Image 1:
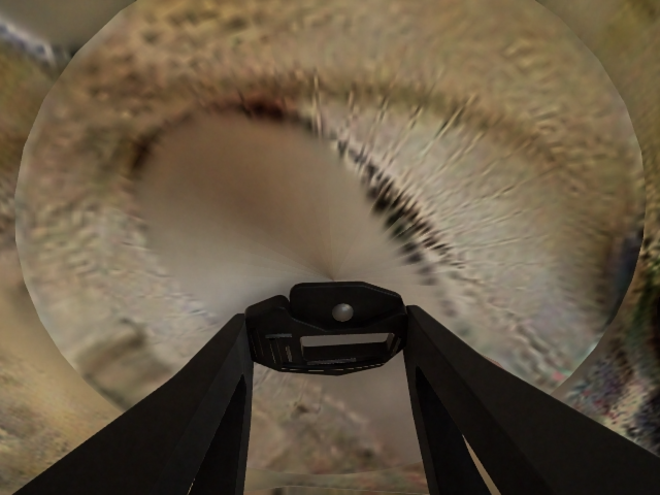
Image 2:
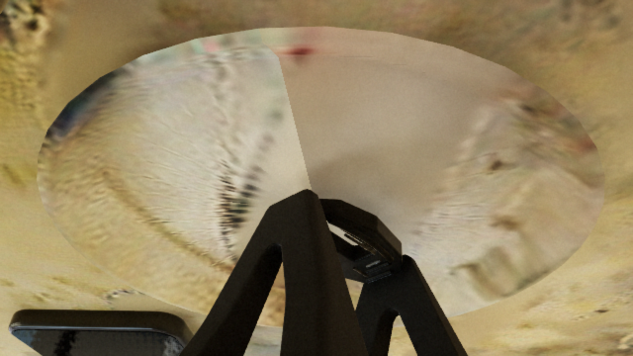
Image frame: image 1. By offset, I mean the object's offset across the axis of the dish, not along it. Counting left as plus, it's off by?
1 mm

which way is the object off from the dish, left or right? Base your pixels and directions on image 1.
left

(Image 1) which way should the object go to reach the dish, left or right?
right

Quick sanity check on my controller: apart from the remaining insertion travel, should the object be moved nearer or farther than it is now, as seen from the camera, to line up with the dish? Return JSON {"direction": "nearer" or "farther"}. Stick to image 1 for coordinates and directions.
{"direction": "nearer"}

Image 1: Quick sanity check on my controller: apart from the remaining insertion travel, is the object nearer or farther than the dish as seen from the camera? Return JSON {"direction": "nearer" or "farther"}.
{"direction": "farther"}
